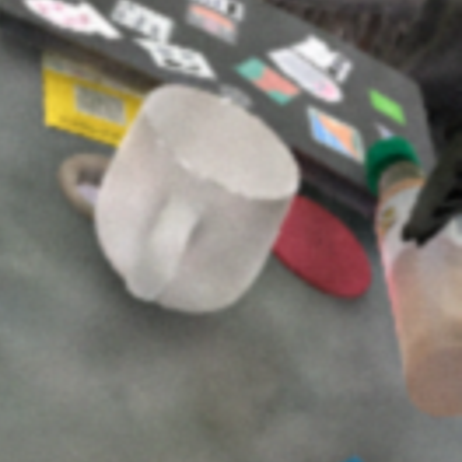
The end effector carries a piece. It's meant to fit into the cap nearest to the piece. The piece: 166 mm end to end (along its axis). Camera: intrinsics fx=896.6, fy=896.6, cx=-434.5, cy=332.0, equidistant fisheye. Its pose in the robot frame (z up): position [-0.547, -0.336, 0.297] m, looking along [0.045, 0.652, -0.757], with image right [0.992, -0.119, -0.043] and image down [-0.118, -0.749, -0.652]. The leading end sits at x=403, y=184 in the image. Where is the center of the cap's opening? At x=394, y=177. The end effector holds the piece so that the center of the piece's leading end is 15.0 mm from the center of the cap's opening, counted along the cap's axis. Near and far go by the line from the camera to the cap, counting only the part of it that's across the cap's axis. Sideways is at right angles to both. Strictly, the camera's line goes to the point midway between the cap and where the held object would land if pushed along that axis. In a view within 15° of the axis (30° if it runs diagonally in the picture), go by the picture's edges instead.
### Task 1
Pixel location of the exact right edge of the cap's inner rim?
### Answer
x=417, y=170
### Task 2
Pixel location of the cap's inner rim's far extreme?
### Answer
x=400, y=196
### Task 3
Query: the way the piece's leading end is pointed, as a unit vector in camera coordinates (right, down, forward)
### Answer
[0.48, -0.69, 0.54]
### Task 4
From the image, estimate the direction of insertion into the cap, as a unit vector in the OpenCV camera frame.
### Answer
[0.40, -0.78, 0.48]
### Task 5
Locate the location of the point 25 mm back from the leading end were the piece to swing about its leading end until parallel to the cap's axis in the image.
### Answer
x=411, y=213
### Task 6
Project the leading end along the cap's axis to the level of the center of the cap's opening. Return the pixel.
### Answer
x=399, y=168
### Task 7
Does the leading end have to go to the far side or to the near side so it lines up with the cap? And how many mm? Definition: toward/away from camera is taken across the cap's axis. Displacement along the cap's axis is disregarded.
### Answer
Can't tell exactly from this view: probably between 4.0 mm to the near side and 9.0 mm to the far side. I'd look again from closer, or from another side.
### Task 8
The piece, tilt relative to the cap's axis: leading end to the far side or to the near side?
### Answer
Far side
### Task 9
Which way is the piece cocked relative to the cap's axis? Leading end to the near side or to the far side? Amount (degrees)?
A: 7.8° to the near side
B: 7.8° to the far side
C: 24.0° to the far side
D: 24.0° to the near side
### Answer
B
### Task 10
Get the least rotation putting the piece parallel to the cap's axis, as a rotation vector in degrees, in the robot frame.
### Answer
[5, -4, 5]
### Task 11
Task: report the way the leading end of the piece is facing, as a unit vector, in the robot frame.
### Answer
[0.58, 0.81, 0.02]
